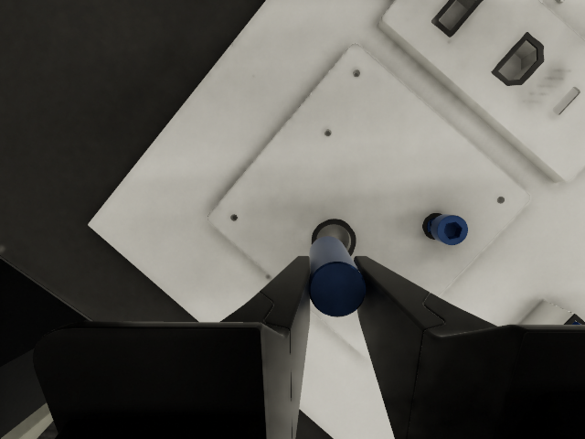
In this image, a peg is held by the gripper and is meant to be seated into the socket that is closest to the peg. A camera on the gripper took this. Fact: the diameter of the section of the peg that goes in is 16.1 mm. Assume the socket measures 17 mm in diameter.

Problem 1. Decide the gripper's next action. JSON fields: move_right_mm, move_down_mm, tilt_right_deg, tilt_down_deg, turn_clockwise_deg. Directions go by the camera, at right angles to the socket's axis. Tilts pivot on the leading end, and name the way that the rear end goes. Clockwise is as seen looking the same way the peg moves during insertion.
{"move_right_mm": 3.8, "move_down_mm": -2.9, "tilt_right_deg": 0, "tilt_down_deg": -1, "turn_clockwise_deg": 0}
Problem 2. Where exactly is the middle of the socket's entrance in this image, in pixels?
(333,241)
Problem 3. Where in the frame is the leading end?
(327,254)
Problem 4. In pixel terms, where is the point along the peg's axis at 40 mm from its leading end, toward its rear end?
(334,279)
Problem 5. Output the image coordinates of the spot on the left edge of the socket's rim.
(315,241)
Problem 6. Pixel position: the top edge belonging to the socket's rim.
(333,224)
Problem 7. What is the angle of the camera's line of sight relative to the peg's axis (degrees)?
11.6 degrees
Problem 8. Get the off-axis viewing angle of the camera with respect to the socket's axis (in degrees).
9.1 degrees
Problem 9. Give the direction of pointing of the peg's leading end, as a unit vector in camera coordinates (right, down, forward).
[0.06, -0.09, 0.99]
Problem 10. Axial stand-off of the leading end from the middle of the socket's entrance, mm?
Hard to tell from nearly end-on: roughly 15 to 31 mm. A side view would settle it.
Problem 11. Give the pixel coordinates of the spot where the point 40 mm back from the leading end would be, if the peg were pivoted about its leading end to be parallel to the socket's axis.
(334,277)
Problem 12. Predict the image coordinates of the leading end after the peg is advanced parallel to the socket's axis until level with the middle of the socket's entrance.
(325,247)
